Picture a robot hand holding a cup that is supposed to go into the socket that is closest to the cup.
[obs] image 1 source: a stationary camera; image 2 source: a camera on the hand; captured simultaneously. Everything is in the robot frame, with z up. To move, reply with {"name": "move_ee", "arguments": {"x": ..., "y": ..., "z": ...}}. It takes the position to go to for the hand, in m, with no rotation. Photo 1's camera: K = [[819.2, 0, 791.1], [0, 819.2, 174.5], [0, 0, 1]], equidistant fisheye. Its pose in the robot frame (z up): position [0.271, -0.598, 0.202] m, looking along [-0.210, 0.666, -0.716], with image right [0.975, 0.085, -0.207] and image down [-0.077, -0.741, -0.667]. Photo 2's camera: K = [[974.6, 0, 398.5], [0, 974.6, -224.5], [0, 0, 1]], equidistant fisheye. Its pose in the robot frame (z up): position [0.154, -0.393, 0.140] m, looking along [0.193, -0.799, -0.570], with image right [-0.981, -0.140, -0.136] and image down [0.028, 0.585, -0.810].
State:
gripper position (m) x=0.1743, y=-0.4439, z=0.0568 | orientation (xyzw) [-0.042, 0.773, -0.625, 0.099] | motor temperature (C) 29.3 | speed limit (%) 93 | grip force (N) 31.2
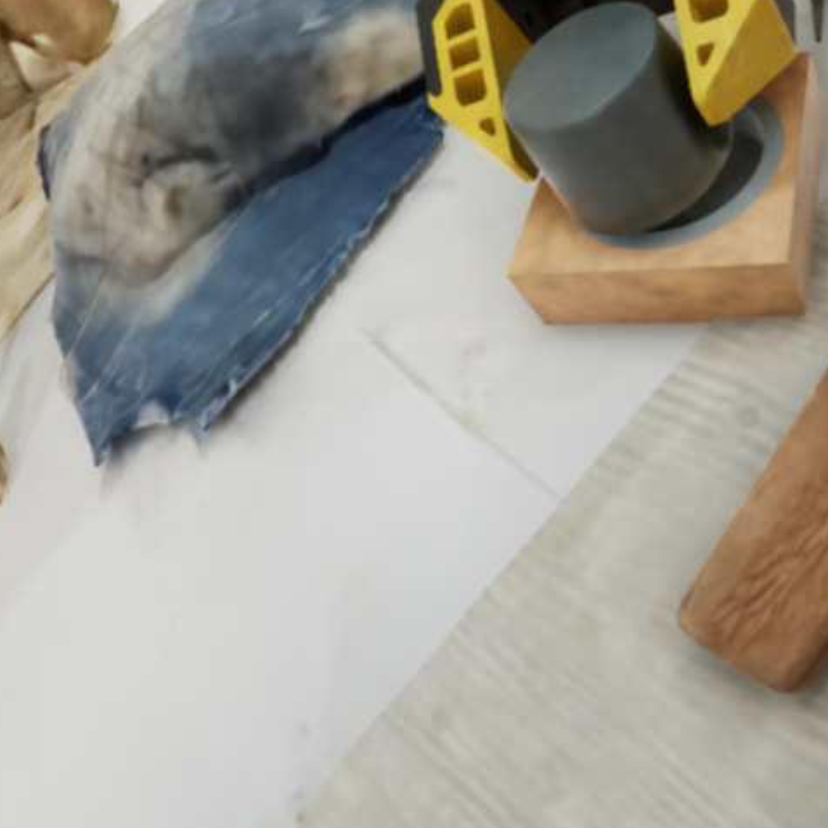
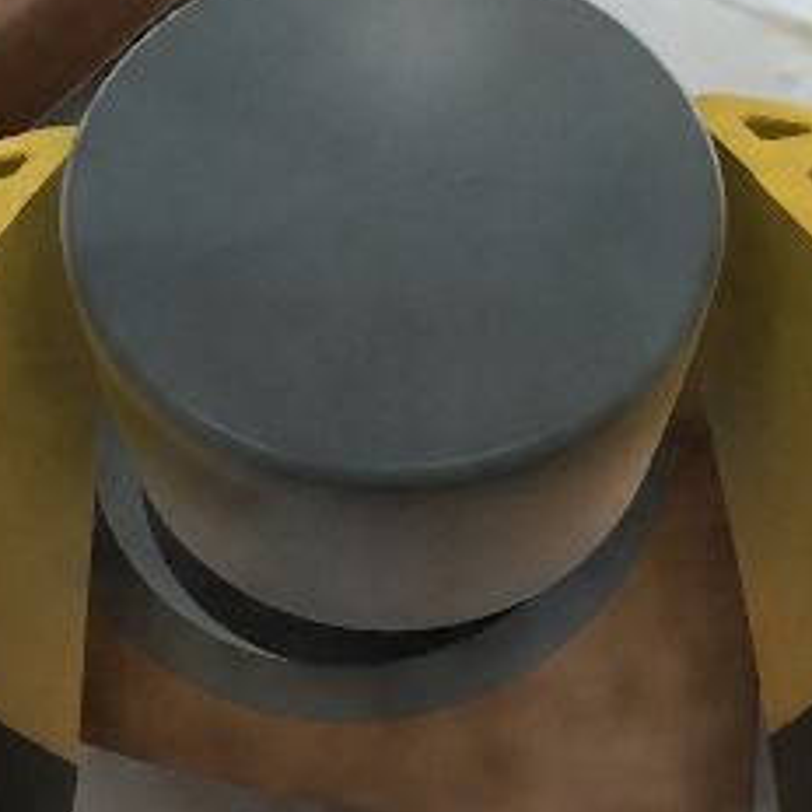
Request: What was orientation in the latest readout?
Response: [-0.042, 0.773, -0.625, 0.099]
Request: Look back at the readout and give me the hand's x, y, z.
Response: x=0.1743, y=-0.4439, z=0.0568
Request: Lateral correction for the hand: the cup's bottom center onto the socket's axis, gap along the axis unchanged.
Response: {"name": "move_ee", "arguments": {"x": 0.1801, "y": -0.4400, "z": 0.0568}}
